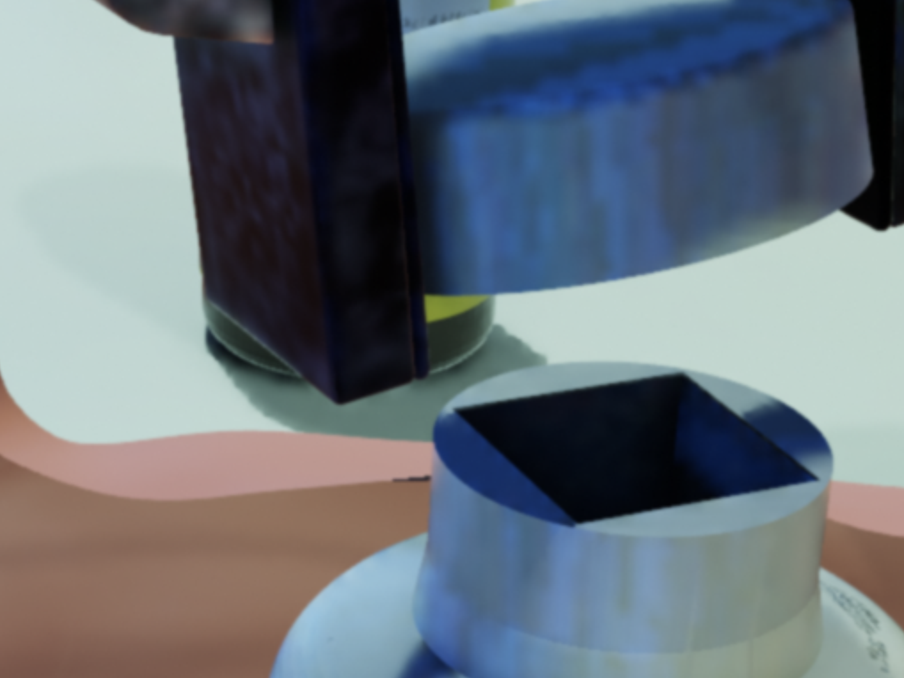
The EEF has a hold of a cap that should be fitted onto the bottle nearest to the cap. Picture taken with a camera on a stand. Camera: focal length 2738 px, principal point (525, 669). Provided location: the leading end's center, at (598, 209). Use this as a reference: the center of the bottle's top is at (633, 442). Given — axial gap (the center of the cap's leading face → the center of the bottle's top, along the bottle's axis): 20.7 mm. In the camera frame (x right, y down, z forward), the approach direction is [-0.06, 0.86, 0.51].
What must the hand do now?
Tilt the cap's upper end 13 degrees right and 7 degrees towards the camera, pivoting on its leading end. Shift the cap 0.0040 m right and 0.0052 m away from the camera. Then guide it straight on.
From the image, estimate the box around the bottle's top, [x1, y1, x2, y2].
[432, 359, 833, 537]
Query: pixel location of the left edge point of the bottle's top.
(432, 426)
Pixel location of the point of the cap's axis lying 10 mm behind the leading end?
(576, 72)
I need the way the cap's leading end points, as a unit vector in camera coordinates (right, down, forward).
[0.17, 0.91, 0.39]
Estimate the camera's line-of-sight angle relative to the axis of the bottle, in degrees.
64 degrees
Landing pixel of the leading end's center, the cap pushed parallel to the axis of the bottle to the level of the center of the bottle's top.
(578, 468)
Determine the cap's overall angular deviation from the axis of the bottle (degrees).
15 degrees
